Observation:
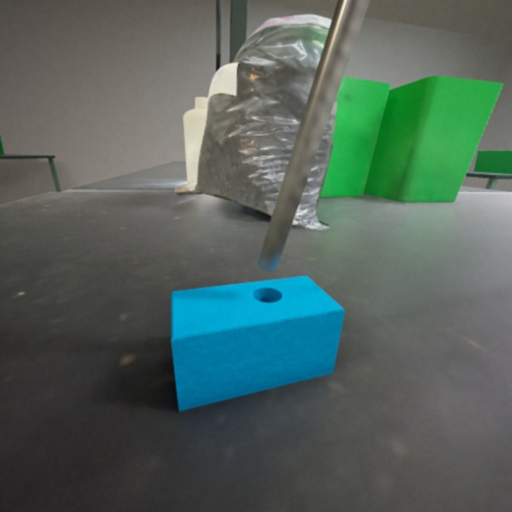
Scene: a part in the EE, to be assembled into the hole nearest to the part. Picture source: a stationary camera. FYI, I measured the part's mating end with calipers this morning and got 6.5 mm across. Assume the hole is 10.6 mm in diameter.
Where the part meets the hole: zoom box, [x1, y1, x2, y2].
[170, 180, 320, 330]
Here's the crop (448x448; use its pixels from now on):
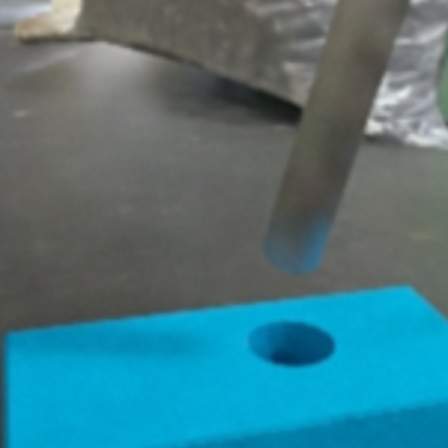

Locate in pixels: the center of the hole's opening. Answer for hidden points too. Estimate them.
x=291, y=342

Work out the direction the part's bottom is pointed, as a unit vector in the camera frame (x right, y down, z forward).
[-0.26, 0.86, 0.43]

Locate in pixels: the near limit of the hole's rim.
x=289, y=366

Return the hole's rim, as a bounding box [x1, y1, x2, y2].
[246, 320, 335, 367]

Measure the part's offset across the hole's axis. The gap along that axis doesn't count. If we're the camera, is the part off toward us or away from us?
toward us

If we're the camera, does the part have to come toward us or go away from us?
away from us

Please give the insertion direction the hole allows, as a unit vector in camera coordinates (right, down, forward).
[-0.03, 0.93, 0.37]

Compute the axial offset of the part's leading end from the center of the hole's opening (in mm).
11.7 mm

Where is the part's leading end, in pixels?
x=288, y=260

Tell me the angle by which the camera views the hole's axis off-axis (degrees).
60 deg

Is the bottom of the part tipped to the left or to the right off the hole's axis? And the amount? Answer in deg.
Left, 13 deg

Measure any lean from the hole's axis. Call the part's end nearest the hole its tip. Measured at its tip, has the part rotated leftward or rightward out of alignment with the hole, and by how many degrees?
Leftward, 13°

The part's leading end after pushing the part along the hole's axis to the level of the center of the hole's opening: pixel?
x=283, y=352

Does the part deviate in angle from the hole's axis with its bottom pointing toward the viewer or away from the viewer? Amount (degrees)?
Away, 4 deg

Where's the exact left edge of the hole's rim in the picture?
x=246, y=339
